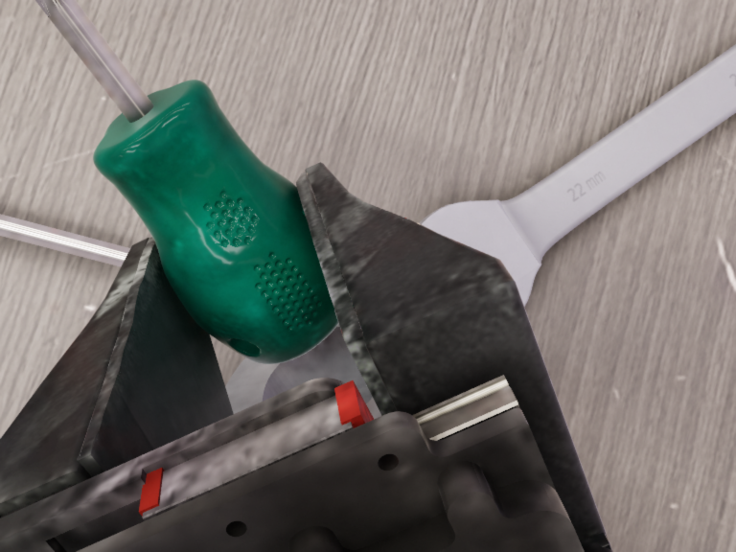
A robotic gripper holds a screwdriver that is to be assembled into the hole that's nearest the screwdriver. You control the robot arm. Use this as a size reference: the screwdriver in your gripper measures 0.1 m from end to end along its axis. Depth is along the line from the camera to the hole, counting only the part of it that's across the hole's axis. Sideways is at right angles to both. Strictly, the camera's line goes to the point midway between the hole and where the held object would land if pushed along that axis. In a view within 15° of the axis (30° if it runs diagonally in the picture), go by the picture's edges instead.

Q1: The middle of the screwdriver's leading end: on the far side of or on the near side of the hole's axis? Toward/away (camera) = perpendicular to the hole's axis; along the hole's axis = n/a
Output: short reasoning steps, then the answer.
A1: Leading end at (303, 326), hole at (325, 377)
Gap along the axis ≈ 17.9 mm
Pushed straight in, it lands at (337, 378)
Its miss has a component of 8.3 px to the near side
Scale that way ≈ 2.49 px/mm
Offset = 8.3 / 2.49 = 3.3 mm
So: Near side
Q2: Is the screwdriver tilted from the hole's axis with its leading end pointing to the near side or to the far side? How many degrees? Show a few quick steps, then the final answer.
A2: If it were straight, the screwdriver would be seen about 57° from end-on
It's seen about 60° from end-on
Its back end leans 60 - 57 = 3° to the far side, so its leading end points to the near side
So: 3° to the near side
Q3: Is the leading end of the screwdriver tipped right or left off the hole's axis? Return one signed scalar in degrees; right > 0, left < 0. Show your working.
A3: Leading end at (303, 326)
50 mm back along its center line: (171, 153)
If it were straight, that would be at (184, 149)
The difference has a component of 12.8 px left
At about 5.09 px/mm, that's 12.8 / 5.09 = 2.5 mm
Its back end leans asin(2.5 / 50) = 3° that way, so its leading end points right
So: +3
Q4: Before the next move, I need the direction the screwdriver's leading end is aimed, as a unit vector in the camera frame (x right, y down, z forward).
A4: [0.48, 0.72, 0.50]
